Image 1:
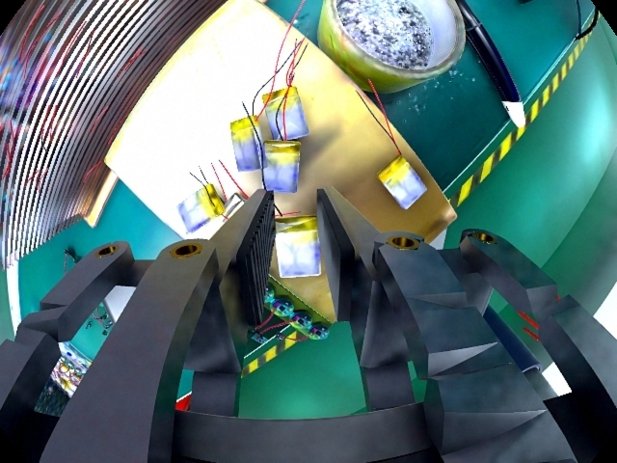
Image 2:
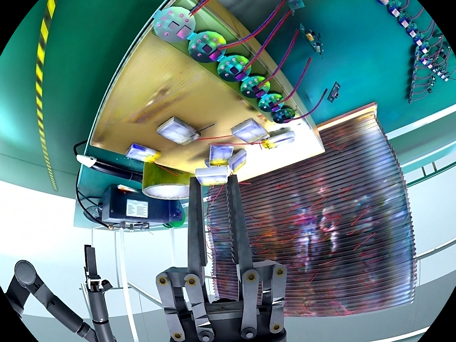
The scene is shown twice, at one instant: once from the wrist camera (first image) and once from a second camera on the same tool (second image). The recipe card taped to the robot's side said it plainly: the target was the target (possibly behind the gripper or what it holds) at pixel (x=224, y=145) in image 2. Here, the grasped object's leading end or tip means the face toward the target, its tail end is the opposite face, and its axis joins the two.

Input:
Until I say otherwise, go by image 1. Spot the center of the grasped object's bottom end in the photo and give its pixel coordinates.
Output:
x=270, y=194

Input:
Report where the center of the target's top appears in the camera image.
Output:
x=275, y=180

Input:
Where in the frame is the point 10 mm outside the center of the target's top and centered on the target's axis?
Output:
x=274, y=183

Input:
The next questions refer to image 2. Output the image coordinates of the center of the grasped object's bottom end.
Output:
x=227, y=180

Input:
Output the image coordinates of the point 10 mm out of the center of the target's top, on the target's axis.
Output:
x=225, y=155

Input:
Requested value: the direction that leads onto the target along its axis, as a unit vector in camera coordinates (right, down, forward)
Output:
[-0.10, -0.93, 0.36]

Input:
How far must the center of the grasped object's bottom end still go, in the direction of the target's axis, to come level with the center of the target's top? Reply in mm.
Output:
33.5 mm

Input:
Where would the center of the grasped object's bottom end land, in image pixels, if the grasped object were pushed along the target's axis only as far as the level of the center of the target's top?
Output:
x=224, y=144

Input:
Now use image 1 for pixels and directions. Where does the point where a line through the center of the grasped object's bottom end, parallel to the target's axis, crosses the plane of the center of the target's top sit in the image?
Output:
x=276, y=181

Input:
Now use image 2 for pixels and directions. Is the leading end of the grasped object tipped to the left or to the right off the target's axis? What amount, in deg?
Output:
right, 1°

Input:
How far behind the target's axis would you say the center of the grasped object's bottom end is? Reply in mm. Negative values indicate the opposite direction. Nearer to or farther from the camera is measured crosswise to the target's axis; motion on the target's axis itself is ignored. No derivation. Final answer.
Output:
-0.7

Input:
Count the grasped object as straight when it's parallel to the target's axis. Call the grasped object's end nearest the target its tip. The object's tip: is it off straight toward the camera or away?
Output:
Toward, by 3°.

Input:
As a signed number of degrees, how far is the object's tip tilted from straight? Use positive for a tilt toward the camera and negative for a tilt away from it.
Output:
+3°
